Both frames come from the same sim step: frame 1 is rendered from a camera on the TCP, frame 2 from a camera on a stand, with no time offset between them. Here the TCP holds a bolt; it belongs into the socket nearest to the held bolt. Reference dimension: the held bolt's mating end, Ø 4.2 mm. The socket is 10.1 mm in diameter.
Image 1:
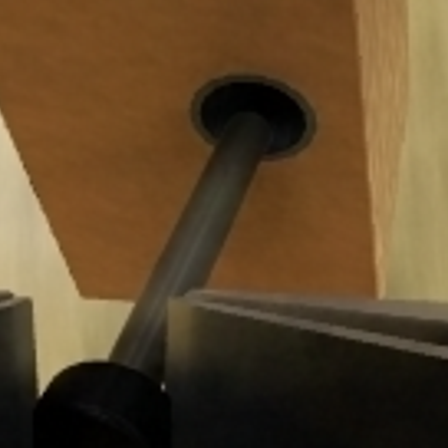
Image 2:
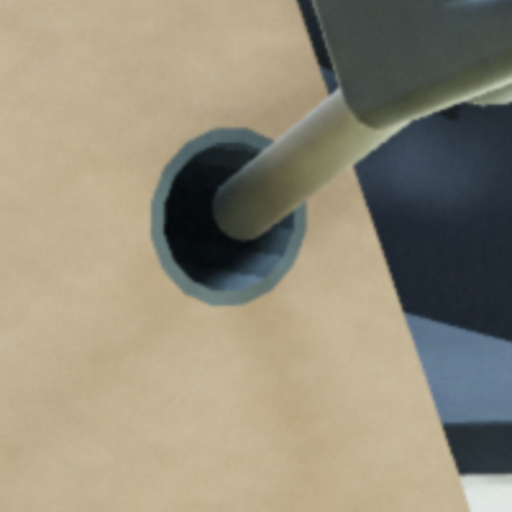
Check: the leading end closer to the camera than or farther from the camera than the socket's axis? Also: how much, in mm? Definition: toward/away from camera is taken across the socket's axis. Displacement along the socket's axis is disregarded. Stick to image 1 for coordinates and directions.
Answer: Closer, 0.3 mm
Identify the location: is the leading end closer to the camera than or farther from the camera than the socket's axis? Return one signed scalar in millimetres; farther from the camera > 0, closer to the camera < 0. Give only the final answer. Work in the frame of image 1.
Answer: -0.3
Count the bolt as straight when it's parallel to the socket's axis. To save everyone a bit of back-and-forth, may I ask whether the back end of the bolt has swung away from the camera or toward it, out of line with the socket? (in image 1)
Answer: Toward
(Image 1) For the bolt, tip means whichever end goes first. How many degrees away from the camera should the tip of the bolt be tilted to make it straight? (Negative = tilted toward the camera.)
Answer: -20°
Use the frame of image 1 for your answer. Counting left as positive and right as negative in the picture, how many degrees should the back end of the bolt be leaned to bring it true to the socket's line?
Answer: -7°
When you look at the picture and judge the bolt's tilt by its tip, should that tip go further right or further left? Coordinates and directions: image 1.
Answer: The tip should go further left.
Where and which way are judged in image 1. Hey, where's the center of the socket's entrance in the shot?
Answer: (252, 119)
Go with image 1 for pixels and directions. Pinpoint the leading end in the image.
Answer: (250, 126)
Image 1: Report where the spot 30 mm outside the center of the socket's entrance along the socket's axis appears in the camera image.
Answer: (192, 395)
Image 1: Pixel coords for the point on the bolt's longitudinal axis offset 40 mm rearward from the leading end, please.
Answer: (122, 398)
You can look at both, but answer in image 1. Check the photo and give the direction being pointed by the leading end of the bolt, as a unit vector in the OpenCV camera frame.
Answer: [0.29, -0.56, 0.77]
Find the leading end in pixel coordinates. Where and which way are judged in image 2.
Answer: (237, 213)
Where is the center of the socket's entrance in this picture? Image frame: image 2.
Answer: (229, 216)
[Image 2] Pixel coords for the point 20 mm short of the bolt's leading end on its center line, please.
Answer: (340, 131)
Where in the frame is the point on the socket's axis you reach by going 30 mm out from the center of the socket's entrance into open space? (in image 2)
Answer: (470, 252)
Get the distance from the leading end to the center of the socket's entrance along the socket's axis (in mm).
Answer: 1.1 mm
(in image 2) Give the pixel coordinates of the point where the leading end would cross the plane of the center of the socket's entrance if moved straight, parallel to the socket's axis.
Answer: (229, 212)
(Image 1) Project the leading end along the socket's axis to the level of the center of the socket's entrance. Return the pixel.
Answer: (252, 117)
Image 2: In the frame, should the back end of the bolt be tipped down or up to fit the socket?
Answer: down
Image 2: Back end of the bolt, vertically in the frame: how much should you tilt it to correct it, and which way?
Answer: 17°, down
